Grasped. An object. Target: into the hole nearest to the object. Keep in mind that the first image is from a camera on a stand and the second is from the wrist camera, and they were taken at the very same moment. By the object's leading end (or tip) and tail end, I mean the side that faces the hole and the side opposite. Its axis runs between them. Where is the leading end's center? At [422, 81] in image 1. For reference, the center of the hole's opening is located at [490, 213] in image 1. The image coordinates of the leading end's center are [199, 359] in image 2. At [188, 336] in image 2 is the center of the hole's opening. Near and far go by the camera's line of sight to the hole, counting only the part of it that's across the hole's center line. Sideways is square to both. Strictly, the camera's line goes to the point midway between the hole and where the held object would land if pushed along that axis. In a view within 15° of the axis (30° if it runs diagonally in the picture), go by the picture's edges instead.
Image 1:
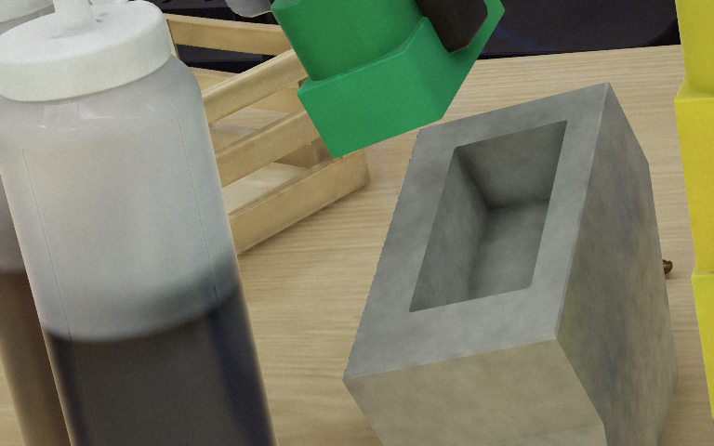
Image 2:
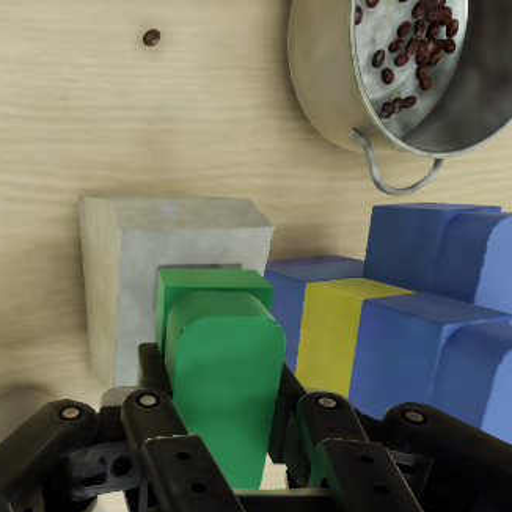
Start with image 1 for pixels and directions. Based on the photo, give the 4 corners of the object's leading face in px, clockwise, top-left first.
[405, 48], [506, 9], [441, 119], [332, 159]
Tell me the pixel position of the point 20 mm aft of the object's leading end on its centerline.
[384, 13]
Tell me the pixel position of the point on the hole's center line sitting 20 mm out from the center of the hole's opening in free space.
[457, 154]
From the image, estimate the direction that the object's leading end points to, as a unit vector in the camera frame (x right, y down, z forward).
[0.47, 0.82, 0.32]
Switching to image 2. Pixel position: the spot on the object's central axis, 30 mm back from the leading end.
[215, 403]
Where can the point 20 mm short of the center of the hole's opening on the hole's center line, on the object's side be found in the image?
[200, 365]
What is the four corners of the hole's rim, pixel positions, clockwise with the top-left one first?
[156, 264], [242, 262], [215, 394], [144, 397]
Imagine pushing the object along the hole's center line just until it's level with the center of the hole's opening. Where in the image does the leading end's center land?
[178, 307]
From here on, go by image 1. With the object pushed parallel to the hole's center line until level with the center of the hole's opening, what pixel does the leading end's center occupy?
[477, 183]
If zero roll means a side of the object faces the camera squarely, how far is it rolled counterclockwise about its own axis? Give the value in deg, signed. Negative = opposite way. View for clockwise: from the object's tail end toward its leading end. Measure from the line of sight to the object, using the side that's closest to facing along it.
-27
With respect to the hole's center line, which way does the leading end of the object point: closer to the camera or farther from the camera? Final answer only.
closer
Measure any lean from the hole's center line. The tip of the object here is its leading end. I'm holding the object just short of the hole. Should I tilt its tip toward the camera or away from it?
Away from the camera.
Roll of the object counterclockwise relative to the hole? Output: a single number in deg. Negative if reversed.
0
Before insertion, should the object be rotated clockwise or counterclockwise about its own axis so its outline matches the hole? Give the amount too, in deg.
0°
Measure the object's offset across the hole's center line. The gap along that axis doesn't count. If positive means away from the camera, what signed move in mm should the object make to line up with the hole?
-15.0 mm
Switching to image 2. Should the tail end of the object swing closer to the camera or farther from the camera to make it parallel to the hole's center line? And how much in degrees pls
farther, 13°
